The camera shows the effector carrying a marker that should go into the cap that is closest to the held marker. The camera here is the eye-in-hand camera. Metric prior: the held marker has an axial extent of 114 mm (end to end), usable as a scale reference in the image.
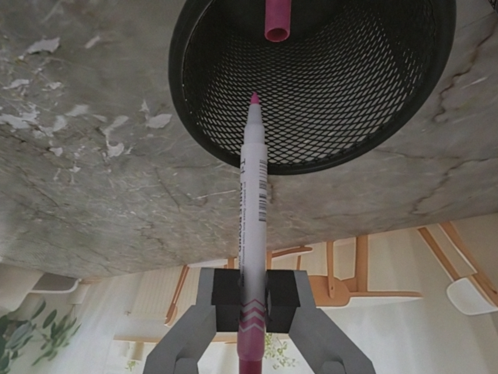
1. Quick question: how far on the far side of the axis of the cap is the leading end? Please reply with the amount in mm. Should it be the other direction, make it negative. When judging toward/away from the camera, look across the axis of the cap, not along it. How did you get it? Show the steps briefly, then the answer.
Leading end at [255, 92], cap at [277, 34]
Gap along the axis ≈ 27.6 mm
Pushed straight in, it lands at [257, 23]
Its miss has a component of 11.7 px nearer to the camera
Scale that way ≈ 1.48 px/mm
Offset = 11.7 / 1.48 = 7.9 mm
Final answer: -7.9
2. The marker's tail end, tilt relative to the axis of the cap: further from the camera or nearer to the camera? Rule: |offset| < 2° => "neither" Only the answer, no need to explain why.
nearer
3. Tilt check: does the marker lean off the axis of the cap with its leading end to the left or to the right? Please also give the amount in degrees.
1° left
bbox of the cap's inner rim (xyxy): [266, 28, 287, 40]
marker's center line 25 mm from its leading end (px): [254, 149]
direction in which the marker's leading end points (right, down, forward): [0.02, -0.99, 0.11]
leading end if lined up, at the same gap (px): [274, 99]
